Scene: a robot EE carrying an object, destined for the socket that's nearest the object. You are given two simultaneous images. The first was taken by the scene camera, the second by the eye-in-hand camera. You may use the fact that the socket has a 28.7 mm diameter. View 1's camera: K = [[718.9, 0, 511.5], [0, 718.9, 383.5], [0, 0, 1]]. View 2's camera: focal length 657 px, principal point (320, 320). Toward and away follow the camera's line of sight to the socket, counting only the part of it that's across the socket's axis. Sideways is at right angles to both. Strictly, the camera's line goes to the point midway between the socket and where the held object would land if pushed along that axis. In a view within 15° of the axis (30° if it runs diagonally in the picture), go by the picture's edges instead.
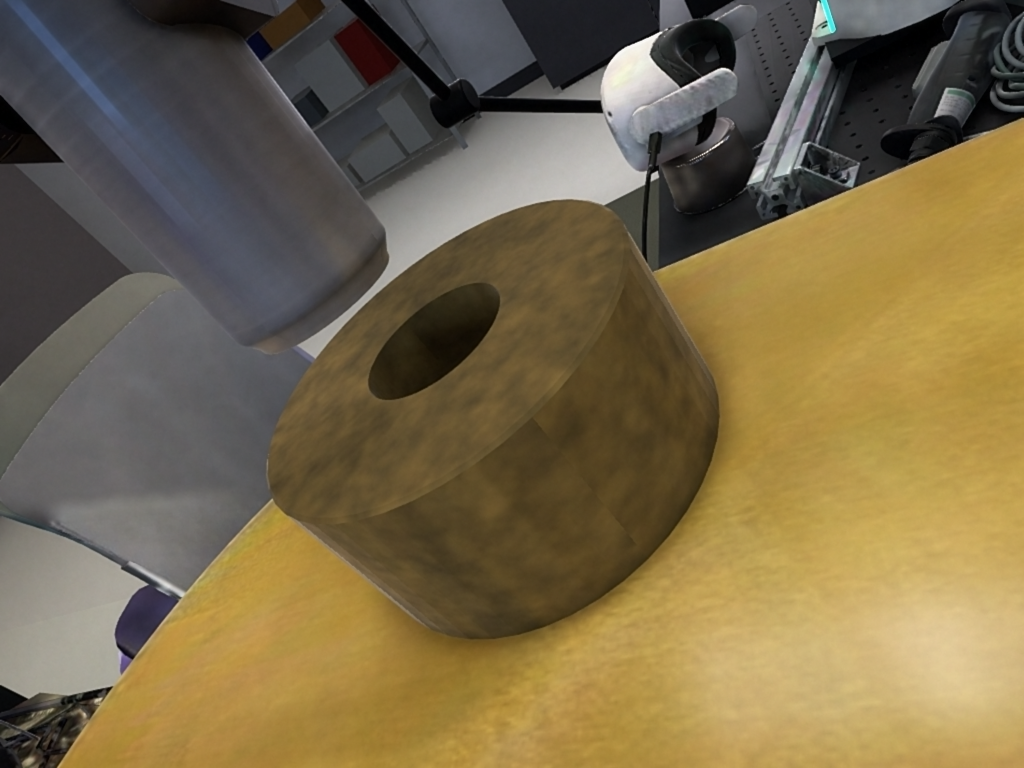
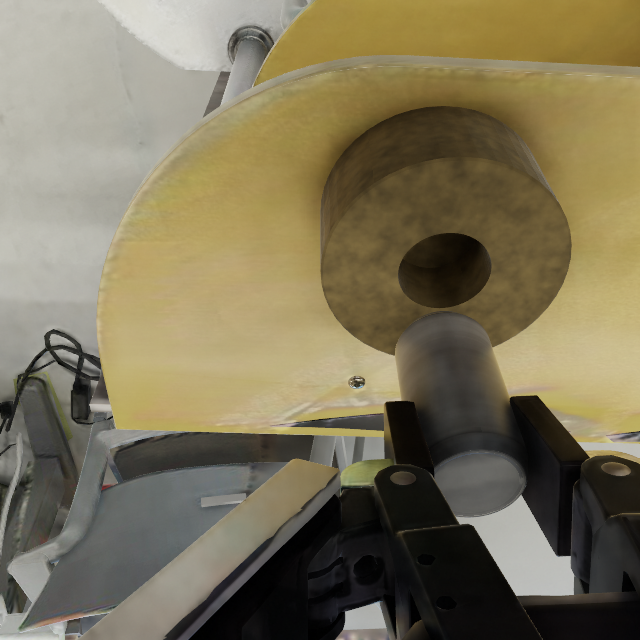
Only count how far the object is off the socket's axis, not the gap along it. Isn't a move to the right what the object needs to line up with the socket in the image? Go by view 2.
Yes
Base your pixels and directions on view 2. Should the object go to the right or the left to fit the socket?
It should go to the right.
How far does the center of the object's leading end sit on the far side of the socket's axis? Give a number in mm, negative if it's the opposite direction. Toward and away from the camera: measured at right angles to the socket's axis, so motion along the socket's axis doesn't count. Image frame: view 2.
10.5
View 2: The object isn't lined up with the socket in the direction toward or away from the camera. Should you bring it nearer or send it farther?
Nearer
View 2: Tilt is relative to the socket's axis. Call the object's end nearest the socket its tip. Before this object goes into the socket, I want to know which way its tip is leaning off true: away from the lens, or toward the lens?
Away from the lens
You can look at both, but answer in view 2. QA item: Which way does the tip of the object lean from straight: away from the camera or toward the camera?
The tip leans 5° away from the camera.
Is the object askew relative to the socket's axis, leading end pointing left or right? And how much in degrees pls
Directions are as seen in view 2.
1 degree left
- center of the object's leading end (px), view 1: (326, 301)
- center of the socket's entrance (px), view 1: (432, 338)
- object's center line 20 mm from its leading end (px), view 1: (233, 192)
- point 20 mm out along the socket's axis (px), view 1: (358, 252)
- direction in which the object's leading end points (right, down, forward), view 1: [0.53, 0.72, 0.45]
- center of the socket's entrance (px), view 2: (444, 272)
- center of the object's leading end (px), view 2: (440, 343)
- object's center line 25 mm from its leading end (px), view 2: (454, 400)
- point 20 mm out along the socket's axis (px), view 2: (454, 313)
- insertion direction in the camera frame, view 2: [0.00, -0.65, 0.76]
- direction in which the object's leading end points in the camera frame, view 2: [0.00, -0.58, 0.81]
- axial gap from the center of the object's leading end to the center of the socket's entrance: 19.8 mm
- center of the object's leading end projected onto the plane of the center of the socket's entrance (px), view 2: (431, 301)
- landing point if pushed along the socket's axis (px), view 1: (406, 387)
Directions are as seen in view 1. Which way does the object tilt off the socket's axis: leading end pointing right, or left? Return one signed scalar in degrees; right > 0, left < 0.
-3
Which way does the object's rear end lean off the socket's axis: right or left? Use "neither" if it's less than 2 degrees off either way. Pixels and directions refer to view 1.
right
